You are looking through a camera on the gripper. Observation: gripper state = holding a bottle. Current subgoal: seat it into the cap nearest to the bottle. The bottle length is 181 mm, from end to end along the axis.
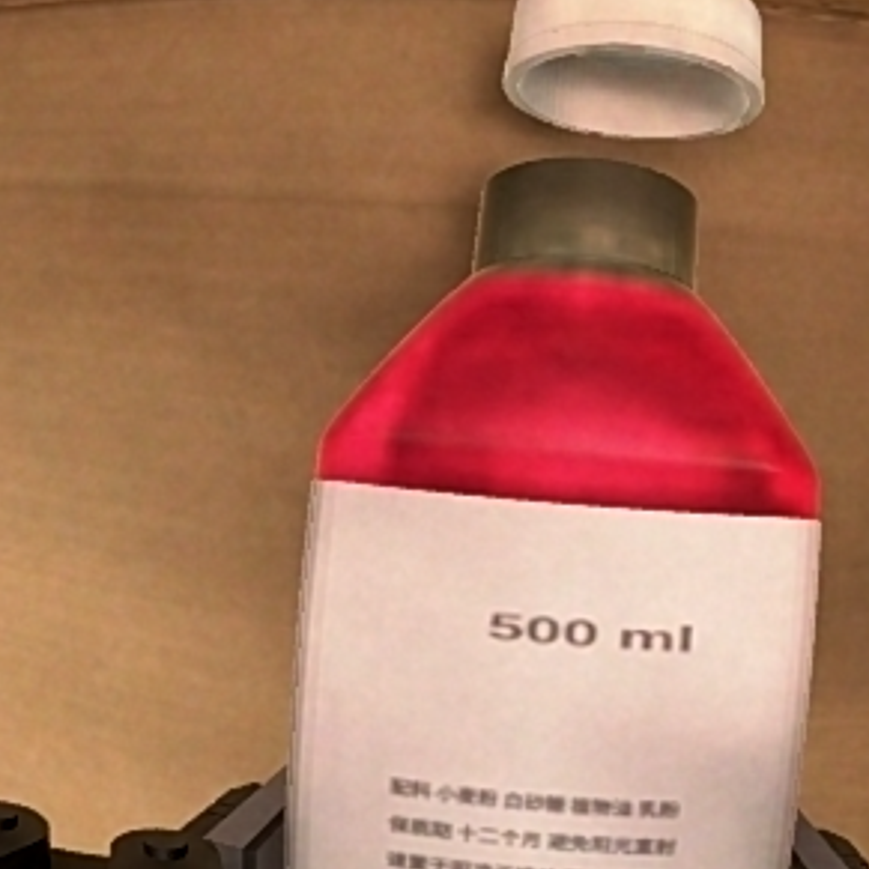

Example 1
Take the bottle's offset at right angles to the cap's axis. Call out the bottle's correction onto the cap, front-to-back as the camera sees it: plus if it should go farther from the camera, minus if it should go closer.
-4.4 mm
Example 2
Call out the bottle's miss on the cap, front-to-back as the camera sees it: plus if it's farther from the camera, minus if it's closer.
+4.4 mm
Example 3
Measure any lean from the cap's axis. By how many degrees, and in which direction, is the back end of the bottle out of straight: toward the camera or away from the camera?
10°, toward the camera
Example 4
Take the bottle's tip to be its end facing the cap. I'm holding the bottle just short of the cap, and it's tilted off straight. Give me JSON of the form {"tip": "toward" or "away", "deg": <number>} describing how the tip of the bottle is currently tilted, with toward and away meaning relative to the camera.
{"tip": "away", "deg": 10}
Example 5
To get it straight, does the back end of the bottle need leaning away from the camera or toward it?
Away from the camera
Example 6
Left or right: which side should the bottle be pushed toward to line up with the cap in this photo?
right
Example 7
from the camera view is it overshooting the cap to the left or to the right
to the left
